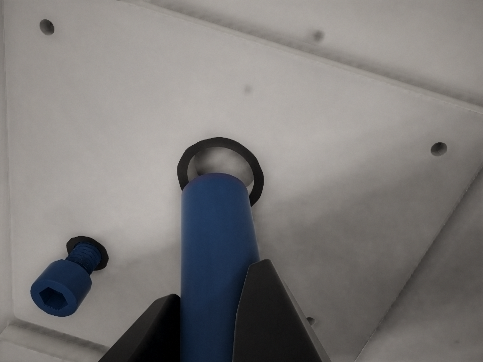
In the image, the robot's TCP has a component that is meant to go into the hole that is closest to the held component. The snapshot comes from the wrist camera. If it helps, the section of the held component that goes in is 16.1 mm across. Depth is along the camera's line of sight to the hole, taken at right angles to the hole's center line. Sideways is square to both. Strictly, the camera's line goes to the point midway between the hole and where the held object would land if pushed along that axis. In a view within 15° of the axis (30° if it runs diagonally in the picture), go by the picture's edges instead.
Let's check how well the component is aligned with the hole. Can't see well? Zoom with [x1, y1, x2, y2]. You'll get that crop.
[30, 72, 320, 362]
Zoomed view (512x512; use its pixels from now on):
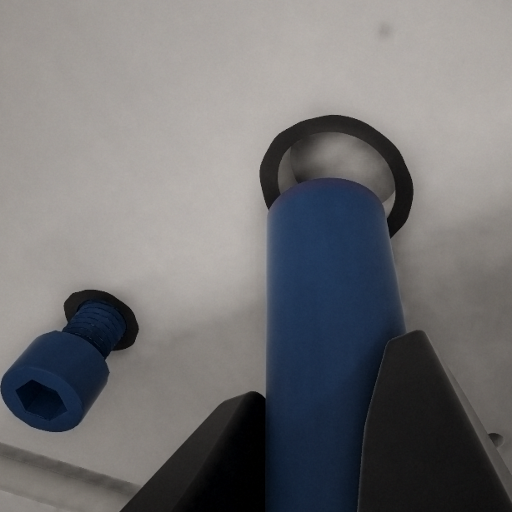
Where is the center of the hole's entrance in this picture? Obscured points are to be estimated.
(335, 188)
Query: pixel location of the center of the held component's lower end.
(326, 220)
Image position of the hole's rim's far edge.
(315, 235)
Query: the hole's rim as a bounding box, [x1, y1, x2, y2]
[276, 131, 395, 239]
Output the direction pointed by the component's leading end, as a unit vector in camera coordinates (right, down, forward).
[-0.12, -0.66, 0.74]
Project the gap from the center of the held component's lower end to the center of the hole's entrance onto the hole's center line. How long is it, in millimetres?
6 mm
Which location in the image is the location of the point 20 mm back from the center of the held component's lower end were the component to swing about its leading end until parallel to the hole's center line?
(289, 311)
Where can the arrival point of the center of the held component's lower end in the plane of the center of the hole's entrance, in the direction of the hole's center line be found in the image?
(334, 199)
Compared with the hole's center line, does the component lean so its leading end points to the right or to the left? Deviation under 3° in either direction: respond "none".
left
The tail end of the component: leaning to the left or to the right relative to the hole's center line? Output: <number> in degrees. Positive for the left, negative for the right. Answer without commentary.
-19
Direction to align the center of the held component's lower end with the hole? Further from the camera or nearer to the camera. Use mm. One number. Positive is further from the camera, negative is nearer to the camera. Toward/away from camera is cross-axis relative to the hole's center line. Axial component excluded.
-2
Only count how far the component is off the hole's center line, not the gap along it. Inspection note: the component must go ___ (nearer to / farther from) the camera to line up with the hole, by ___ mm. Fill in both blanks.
Nearer to, 2 mm
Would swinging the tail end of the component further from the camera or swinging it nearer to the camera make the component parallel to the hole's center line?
nearer
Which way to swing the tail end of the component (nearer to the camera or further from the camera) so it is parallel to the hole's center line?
nearer
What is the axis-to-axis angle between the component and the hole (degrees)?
20°
